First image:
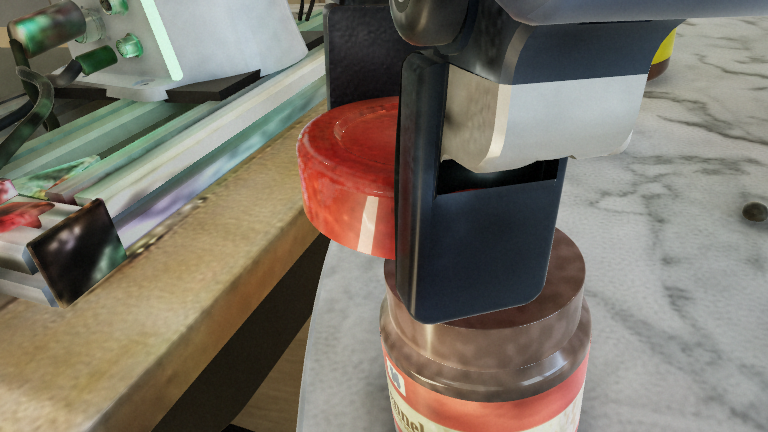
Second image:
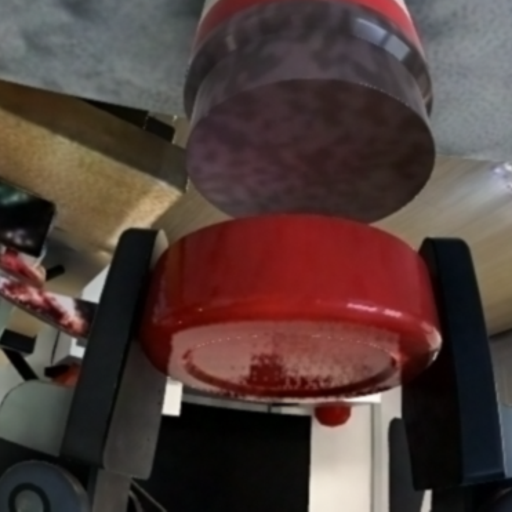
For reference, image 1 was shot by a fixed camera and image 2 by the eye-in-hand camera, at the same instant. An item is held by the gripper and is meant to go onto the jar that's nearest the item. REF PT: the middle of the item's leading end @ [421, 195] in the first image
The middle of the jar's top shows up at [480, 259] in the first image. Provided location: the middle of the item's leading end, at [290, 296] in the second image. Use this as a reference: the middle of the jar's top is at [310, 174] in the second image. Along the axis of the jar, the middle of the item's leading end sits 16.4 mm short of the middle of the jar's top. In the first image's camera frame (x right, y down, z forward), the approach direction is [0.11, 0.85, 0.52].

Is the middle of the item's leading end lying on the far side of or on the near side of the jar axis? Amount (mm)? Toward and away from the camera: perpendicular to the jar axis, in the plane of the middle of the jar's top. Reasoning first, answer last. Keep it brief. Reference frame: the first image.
The first image: leading end at [421, 195], jar at [480, 259]
The second image: leading end at [290, 296], jar at [310, 174]
Let g be the gap along the axis, d the offset away from the first image's camera, and s the offset to the right in the first image
s ≈ -10.8 mm
In the first image it looks 11.8 mm out along the axis: 0.8 g + 0.6 d + 0.04 s = 11.8
In the second image it looks -3.3 mm across the axis (right is positive): -0.9 d + 0.43 s = -3.3
Solving: g = 16.4 mm, d = -1.5 mm
Answer: near side, 1.5 mm
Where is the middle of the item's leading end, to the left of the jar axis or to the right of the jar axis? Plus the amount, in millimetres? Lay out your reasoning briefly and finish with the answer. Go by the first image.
Leading end at [421, 195], jar at [480, 259]
Gap along the axis ≈ 16.4 mm
Pushed straight on, it lands at [427, 265]
Its miss has a component of 53.8 px left
Scale that way ≈ 4.97 px/mm
Offset = 53.8 / 4.97 = 10.8 mm
Answer: left, 10.8 mm
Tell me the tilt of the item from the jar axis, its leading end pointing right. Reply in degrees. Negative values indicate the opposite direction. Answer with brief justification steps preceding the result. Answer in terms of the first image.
Leading end at [421, 195]
10 mm back along its center line: [423, 145]
If it were straight, that would be at [417, 146]
The difference has a component of 6.2 px right
At about 5.67 px/mm, that's 6.2 / 5.67 = 1.1 mm
Its back end leans asin(1.1 / 10) = 6° that way, so its leading end points left
Answer: -6
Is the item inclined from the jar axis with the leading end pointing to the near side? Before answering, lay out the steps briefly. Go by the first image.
If it were straight, the item would be seen about 60° from end-on
It's seen about 62° from end-on
Its back end leans 62 - 60 = 2° to the far side, so its leading end points to the near side
Answer: yes
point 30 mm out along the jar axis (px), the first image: [478, 119]
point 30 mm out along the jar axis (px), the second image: [311, 368]
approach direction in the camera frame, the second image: [0.05, -0.82, 0.58]
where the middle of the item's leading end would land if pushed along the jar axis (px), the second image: [292, 209]
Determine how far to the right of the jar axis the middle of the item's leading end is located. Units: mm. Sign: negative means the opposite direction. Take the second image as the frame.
-3.0
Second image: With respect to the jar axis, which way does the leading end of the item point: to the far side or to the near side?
far side
